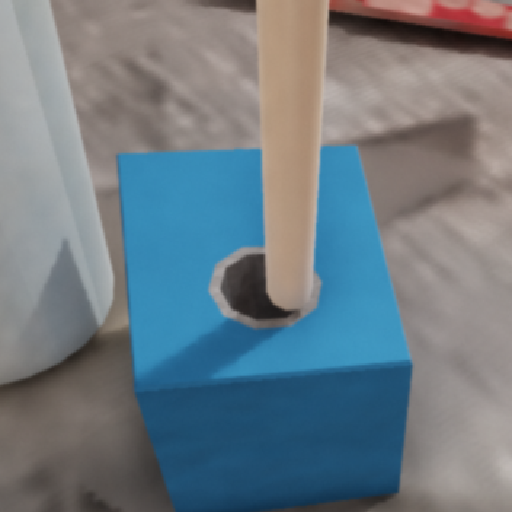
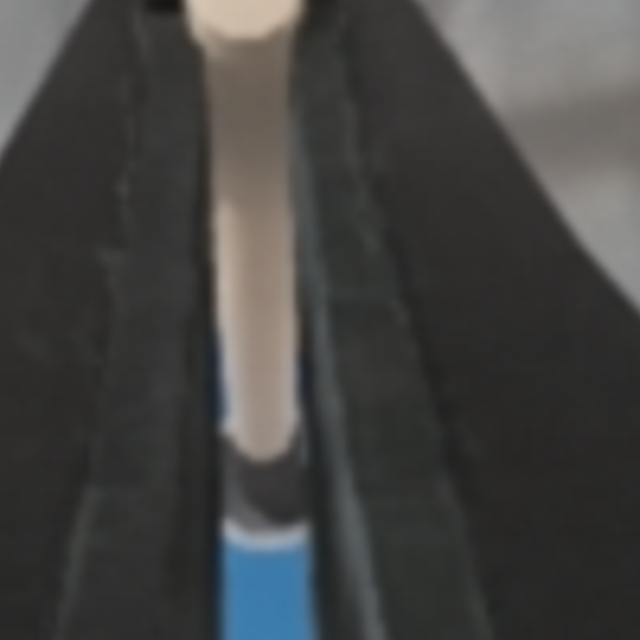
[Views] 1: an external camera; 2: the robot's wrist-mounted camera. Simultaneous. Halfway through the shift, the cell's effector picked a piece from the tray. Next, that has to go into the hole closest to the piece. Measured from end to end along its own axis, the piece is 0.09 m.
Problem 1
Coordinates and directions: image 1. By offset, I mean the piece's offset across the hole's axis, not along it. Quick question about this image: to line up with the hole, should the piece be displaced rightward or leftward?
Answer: It should be displaced leftward.
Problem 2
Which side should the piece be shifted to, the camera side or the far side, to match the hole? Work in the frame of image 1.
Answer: The far side, 3 mm.
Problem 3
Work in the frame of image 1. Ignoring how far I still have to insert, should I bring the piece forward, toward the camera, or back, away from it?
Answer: I should bring it back.
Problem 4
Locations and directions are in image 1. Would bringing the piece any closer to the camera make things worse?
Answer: Yes
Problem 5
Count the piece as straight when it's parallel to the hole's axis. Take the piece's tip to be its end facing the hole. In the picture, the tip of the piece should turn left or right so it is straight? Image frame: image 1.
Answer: right
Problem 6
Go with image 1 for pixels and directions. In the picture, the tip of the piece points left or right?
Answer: left
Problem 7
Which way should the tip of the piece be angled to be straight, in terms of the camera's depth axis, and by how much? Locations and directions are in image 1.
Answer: Toward the camera, 13°
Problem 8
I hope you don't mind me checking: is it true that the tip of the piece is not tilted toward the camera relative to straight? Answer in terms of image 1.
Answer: Yes
